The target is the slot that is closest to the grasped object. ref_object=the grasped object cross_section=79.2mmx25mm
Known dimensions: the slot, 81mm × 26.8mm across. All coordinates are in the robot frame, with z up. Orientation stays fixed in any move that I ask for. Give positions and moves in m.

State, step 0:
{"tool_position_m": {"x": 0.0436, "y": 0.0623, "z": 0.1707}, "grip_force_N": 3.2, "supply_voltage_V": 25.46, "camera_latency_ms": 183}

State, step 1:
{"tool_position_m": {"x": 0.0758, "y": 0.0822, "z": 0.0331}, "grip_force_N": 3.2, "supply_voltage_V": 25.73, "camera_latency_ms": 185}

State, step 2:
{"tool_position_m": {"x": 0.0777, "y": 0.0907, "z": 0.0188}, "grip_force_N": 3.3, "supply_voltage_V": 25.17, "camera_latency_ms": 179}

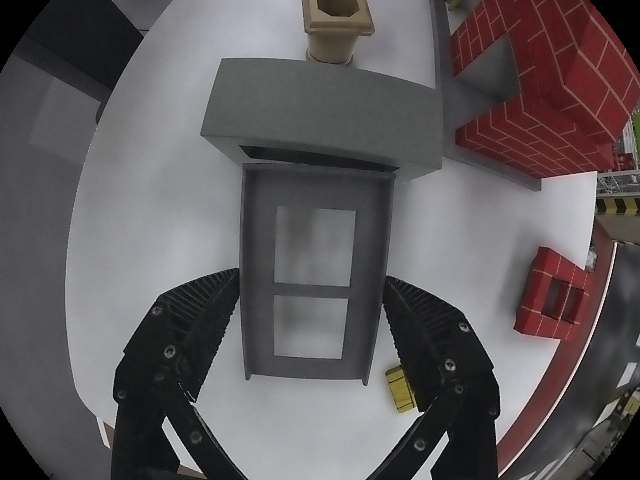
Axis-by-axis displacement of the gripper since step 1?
{"x": 0.0019, "y": 0.0085, "z": -0.0143}
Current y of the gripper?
0.0907
